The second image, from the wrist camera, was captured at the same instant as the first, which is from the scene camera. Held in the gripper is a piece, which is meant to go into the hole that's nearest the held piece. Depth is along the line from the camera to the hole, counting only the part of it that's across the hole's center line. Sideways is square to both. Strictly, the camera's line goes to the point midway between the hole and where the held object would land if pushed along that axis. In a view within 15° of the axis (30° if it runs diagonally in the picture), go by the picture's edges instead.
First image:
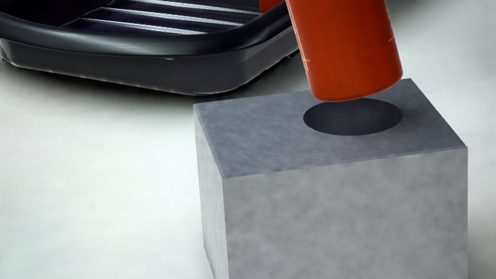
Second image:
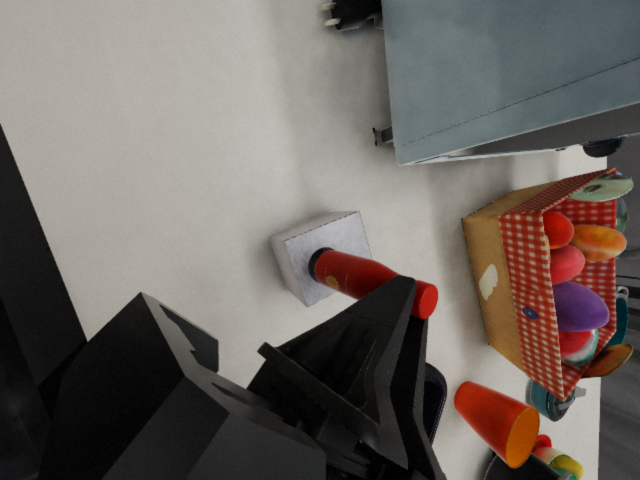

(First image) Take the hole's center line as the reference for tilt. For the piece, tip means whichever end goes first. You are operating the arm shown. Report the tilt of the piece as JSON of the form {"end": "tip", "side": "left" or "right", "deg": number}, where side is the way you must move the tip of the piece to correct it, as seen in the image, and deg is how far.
{"end": "tip", "side": "left", "deg": 12.7}

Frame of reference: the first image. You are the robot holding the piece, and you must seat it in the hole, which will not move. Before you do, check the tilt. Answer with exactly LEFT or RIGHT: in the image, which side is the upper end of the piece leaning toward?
LEFT

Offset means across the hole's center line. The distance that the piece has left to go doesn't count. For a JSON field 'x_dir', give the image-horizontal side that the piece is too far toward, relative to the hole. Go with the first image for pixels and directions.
right

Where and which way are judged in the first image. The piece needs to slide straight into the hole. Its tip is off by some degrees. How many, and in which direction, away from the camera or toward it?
5.4 degrees, toward the camera.

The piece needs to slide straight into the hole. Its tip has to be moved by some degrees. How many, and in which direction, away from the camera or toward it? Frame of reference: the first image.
5.4 degrees, away from the camera.
